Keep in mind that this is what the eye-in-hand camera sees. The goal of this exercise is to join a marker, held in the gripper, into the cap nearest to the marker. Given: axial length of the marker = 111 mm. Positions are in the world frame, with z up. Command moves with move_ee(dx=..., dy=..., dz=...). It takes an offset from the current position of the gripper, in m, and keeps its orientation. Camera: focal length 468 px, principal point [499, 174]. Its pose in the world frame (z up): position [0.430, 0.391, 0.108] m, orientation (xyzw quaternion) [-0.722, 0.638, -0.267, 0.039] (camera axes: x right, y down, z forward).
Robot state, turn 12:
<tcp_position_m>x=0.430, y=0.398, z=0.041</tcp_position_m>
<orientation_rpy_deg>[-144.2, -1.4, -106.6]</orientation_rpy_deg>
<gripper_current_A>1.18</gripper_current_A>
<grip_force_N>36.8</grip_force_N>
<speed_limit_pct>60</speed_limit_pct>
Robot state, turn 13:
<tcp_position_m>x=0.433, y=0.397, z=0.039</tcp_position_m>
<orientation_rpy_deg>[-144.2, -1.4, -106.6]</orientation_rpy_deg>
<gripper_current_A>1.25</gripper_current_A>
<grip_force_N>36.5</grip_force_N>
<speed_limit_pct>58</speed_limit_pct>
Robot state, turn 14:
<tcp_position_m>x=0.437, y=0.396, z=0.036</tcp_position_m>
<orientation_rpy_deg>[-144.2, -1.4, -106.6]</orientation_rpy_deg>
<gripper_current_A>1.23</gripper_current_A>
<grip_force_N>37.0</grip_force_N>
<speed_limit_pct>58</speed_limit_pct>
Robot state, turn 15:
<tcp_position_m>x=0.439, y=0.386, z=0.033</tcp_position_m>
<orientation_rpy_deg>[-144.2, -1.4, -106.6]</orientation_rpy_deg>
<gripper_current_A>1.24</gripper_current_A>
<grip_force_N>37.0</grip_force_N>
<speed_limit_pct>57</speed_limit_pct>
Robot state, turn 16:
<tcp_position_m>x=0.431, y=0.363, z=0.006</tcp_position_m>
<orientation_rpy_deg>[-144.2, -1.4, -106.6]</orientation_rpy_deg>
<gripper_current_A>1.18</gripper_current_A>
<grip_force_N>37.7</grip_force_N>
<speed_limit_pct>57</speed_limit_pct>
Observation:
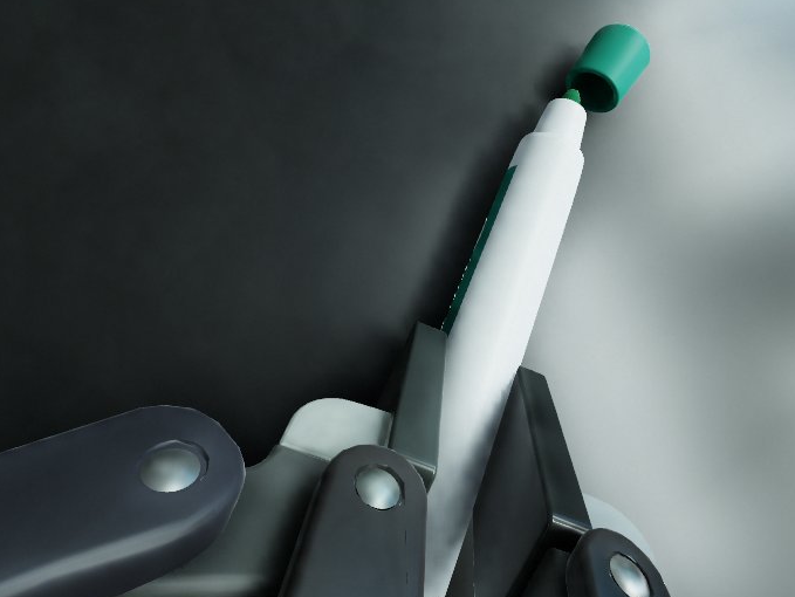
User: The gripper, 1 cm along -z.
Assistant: move_ee(dx=0.000, dy=0.000, dz=-0.010)
